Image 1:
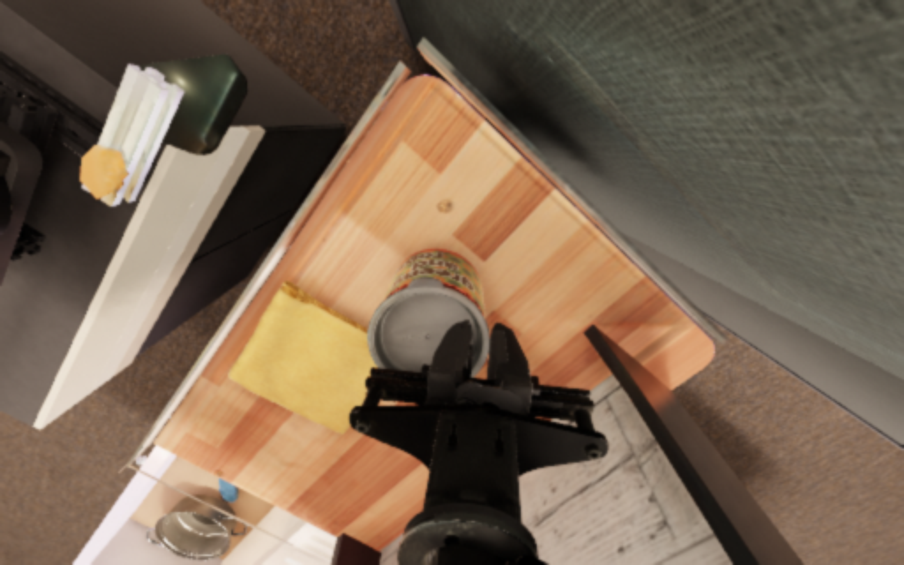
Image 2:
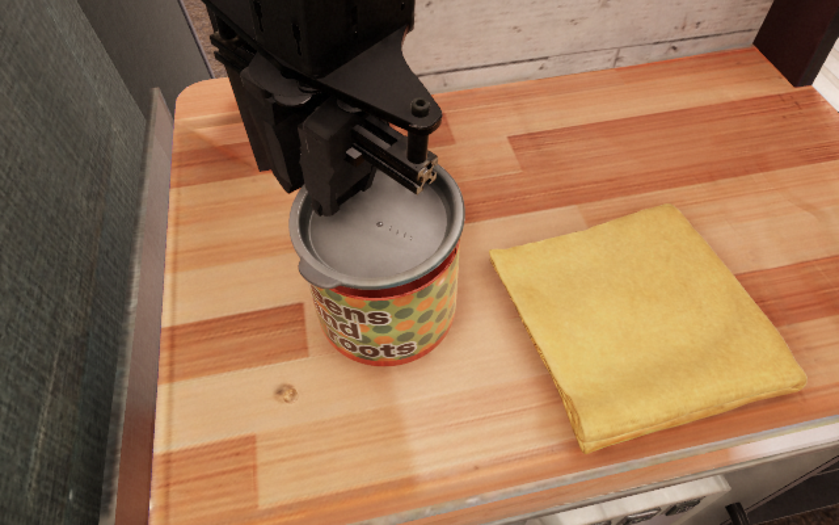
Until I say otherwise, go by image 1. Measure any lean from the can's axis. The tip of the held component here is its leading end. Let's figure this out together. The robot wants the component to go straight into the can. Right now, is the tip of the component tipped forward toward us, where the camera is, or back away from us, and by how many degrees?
Back away from us, 4 degrees.

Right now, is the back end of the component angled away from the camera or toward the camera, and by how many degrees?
Toward the camera, 4 degrees
